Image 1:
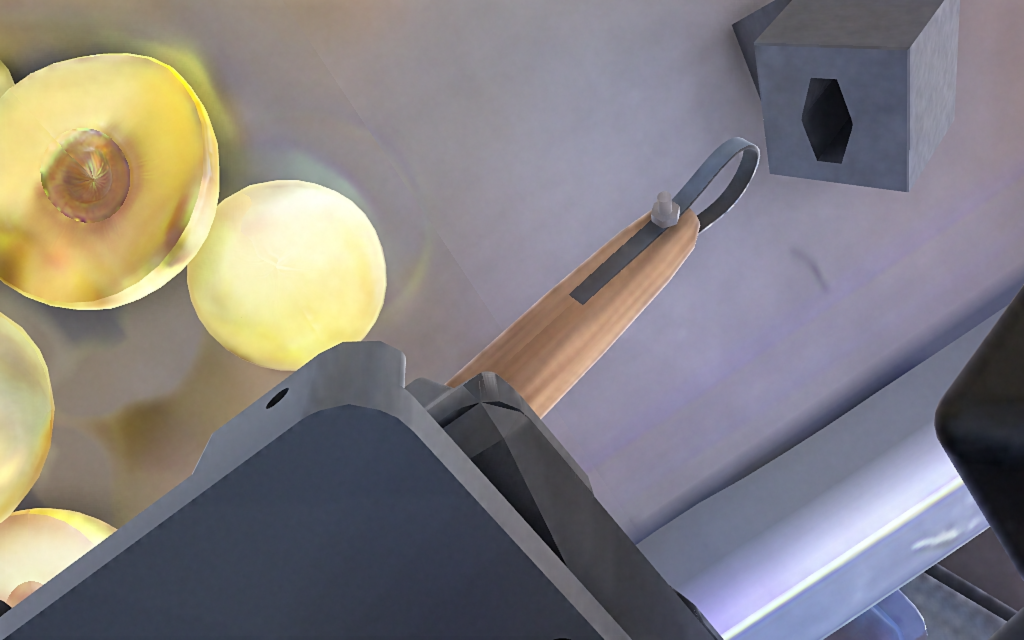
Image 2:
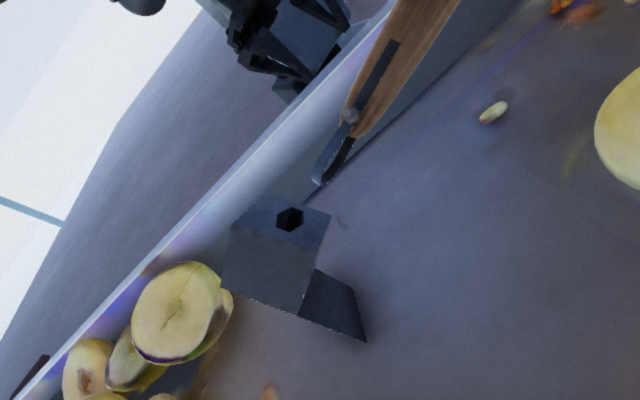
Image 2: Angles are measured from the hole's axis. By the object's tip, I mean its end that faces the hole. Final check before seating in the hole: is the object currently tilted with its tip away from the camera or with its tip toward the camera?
It is tilted with its tip 5.1° toward the camera.

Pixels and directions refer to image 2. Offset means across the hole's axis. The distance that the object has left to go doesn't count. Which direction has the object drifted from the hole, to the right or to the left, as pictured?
It has drifted to the right.

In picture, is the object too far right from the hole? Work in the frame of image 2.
Yes

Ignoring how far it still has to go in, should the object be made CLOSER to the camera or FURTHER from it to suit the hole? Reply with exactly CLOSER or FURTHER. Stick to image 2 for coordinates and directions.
FURTHER

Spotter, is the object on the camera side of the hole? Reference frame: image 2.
Yes

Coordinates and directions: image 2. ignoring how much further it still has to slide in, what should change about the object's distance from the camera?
make it farther

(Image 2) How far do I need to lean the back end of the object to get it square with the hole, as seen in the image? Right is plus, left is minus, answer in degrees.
-14.3°

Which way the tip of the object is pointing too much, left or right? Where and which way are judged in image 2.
It points too much to the left.
